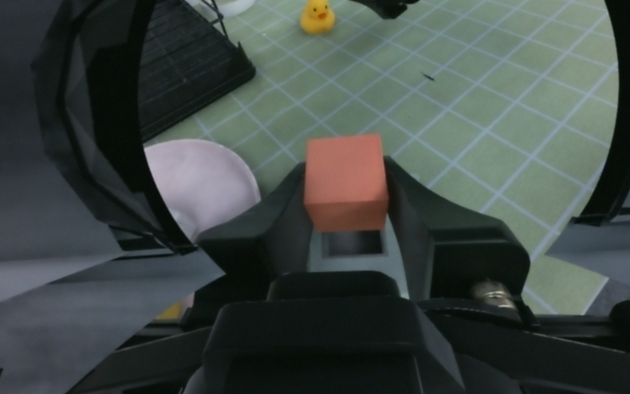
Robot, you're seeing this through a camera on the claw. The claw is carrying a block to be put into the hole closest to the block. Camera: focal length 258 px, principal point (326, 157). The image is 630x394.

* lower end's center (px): (349, 200)
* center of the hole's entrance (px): (352, 225)
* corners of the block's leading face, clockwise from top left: (318, 175), (377, 171), (385, 230), (316, 232)
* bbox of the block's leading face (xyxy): [316, 171, 385, 232]
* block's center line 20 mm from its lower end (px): (346, 182)
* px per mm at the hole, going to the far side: 1.6
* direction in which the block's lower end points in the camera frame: [0.14, 0.57, 0.81]
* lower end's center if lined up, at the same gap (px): (349, 208)
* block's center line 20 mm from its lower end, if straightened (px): (346, 183)

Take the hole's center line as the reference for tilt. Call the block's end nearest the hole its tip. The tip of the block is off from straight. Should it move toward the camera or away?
away

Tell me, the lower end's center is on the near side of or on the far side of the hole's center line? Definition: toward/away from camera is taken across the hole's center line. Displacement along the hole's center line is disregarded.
far side
